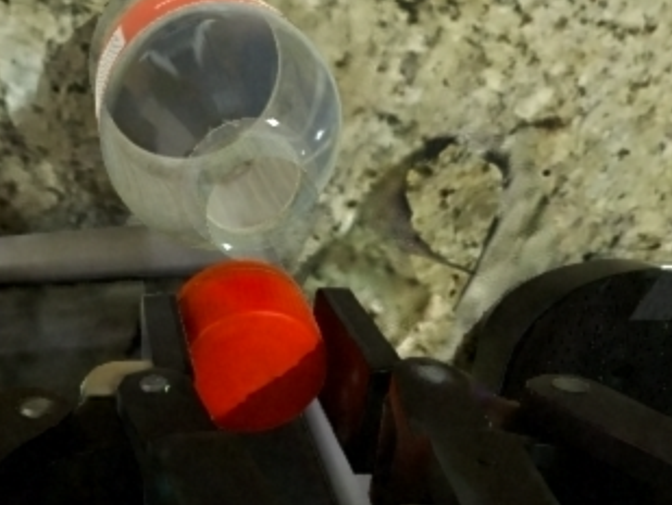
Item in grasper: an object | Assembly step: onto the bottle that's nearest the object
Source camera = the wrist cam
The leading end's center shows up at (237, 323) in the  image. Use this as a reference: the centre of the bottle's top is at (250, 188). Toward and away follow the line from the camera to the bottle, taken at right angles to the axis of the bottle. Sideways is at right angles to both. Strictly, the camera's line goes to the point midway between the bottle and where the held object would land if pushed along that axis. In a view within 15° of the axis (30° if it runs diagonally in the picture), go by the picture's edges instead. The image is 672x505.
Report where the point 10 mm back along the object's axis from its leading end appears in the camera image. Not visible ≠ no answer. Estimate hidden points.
(245, 348)
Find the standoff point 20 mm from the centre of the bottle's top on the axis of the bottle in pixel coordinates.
(266, 218)
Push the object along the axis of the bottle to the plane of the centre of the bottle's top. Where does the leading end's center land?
(215, 257)
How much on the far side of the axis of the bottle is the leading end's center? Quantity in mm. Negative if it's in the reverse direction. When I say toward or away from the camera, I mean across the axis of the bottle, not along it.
13.0
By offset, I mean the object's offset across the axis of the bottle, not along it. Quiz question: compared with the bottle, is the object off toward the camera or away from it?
Away from it
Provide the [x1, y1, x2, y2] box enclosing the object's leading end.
[167, 260, 307, 381]
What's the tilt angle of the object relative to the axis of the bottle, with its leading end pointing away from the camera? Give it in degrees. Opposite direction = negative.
-2
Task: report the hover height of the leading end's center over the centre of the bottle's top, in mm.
34.6
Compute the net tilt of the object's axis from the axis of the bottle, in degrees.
2
